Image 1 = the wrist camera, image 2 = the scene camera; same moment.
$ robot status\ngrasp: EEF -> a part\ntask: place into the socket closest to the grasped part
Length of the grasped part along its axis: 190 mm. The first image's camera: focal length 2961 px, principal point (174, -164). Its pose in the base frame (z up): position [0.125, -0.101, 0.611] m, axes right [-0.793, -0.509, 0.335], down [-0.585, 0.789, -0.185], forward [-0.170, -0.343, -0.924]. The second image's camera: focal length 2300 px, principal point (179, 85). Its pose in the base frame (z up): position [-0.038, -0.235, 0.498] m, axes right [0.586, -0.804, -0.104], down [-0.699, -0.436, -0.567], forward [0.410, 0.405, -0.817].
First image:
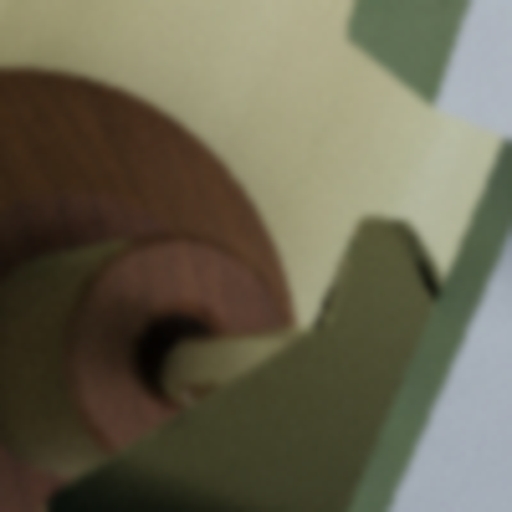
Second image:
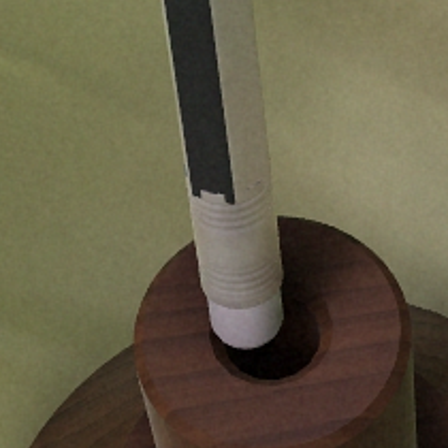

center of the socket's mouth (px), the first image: (181, 354)
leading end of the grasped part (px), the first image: (191, 373)
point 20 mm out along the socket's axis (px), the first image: (248, 350)
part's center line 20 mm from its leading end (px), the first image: (215, 373)
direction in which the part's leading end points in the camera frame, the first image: [-0.12, 0.18, 0.98]
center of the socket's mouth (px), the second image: (270, 330)
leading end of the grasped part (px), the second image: (248, 326)
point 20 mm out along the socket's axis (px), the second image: (254, 218)
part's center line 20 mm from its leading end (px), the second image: (228, 172)
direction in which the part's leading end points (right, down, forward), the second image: [0.11, 0.74, 0.67]
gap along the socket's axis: 1.6 mm
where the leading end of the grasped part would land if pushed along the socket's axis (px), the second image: (249, 334)
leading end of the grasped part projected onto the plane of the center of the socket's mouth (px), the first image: (185, 373)
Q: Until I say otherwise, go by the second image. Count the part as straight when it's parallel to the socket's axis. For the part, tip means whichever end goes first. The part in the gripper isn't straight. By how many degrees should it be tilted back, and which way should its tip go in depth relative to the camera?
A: 13°, tip away from the camera
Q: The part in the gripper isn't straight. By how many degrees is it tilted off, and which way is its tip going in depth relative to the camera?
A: 13°, tip toward the camera
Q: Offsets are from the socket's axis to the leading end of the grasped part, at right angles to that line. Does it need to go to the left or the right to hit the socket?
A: right
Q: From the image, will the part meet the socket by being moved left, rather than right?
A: No
